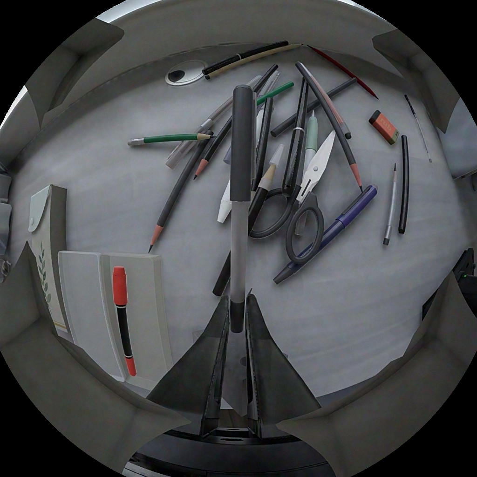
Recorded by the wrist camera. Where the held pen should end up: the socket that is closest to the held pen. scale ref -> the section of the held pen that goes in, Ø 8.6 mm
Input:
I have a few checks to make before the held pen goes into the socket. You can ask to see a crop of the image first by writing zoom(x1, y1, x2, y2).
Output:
zoom(180, 250, 310, 380)
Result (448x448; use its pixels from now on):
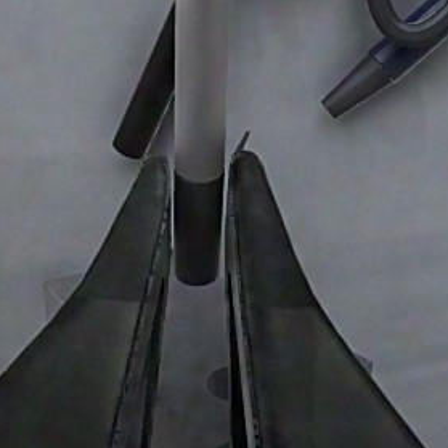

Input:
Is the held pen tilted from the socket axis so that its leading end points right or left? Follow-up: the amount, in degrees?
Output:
left, 2 degrees

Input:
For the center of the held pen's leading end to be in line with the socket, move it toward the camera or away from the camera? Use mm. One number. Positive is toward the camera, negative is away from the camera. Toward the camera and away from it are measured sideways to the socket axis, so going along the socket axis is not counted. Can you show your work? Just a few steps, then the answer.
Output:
Leading end at (196, 271), socket at (237, 383)
Gap along the axis ≈ 20.7 mm
Pushed straight in, it lands at (196, 358)
Its miss has a component of 24.0 px away from the camera
Scale that way ≈ 3.01 px/mm
Offset = 24.0 / 3.01 = 8.0 mm
Answer: +8.0

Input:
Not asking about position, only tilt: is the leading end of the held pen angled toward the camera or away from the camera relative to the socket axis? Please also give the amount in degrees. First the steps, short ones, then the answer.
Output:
If it were straight, the held pen would be seen about 61° from end-on
It's seen about 47° from end-on
Its tail end leans 61 - 47 = 14° toward the camera, so its leading end points away from the camera
Answer: away, 14 degrees
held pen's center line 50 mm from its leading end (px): (203, 19)
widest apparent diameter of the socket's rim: 61 px
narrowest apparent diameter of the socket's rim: 35 px
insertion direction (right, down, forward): [0.00, 1.00, 0.01]
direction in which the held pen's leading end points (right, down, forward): [-0.02, 0.97, 0.25]
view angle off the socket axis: 51 degrees
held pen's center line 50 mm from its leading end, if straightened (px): (197, 3)
